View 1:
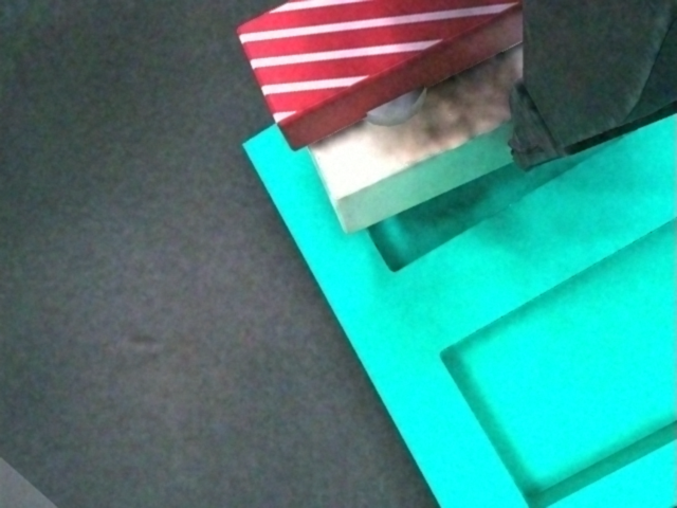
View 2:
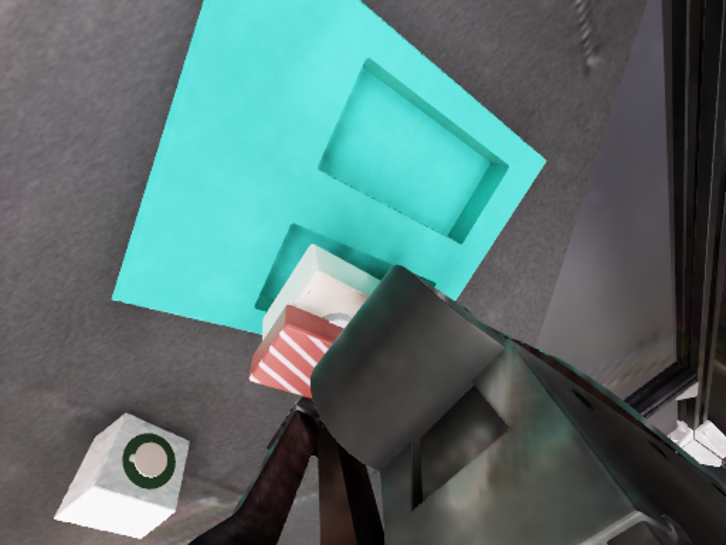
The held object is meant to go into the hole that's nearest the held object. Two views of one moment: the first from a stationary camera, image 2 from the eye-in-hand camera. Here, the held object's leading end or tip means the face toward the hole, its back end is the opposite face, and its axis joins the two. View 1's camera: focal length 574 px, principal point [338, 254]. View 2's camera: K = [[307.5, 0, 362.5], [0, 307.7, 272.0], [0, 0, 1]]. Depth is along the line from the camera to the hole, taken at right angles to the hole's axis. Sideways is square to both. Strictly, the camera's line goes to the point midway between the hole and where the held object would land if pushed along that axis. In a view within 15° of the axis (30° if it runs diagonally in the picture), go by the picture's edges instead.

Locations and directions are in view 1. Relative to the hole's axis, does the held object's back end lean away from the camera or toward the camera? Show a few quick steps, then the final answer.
Leading end at [467, 101]
30 mm back along its center line: [469, 6]
If it were straight, that would be at [467, 26]
The difference has a component of 21.5 px away from the camera
At about 5.58 px/mm, that's 21.5 / 5.58 = 3.9 mm
Its back end leans asin(3.9 / 30) = 7° that way, so its leading end points toward the camera
Final answer: Away

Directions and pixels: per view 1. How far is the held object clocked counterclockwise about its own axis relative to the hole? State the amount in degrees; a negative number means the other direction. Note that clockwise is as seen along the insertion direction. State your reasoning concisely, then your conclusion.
Across its leading end, its midline runs from [319, 170] to [621, 29]
Matched to the hole, that would run from [325, 183] to [611, 18]
So it's rolled about 6° clockwise
Final answer: -6
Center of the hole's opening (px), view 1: [485, 125]
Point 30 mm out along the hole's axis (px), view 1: [491, 65]
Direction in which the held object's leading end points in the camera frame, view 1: [0.20, 0.28, 0.94]
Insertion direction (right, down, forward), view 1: [0.21, 0.16, 0.96]
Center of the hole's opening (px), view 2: [353, 294]
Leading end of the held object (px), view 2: [364, 317]
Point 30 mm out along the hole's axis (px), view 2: [377, 336]
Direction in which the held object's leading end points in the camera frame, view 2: [-0.19, -0.48, 0.86]
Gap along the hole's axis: 12.0 mm
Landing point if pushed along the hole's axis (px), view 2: [356, 302]
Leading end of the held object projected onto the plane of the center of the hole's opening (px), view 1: [467, 122]
